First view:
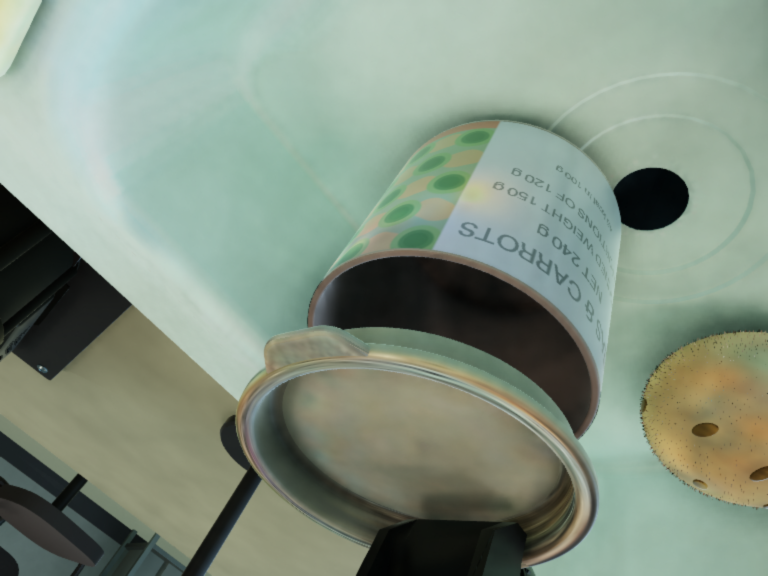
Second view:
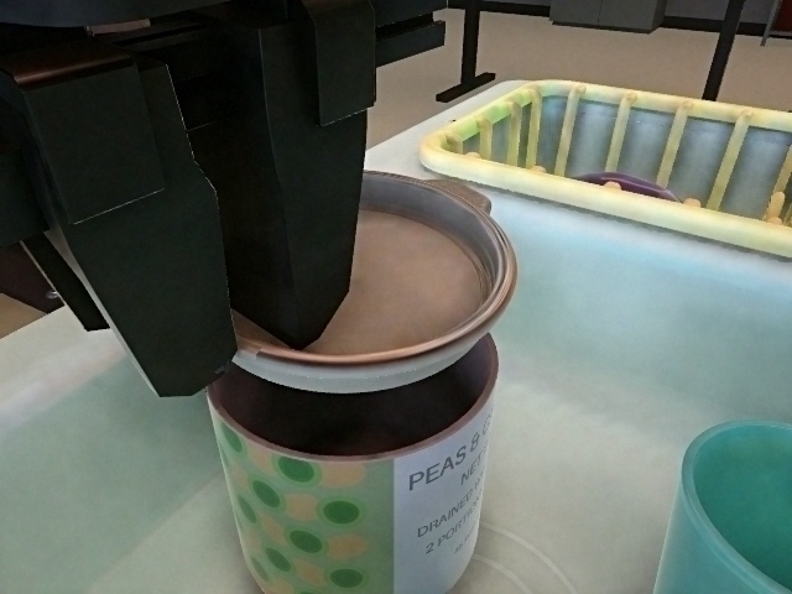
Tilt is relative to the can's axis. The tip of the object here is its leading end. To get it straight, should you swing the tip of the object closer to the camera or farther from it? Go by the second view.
closer
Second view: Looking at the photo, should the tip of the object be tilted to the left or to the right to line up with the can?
To the right.
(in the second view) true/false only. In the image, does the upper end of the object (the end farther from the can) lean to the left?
false
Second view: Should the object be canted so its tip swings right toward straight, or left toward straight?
Right
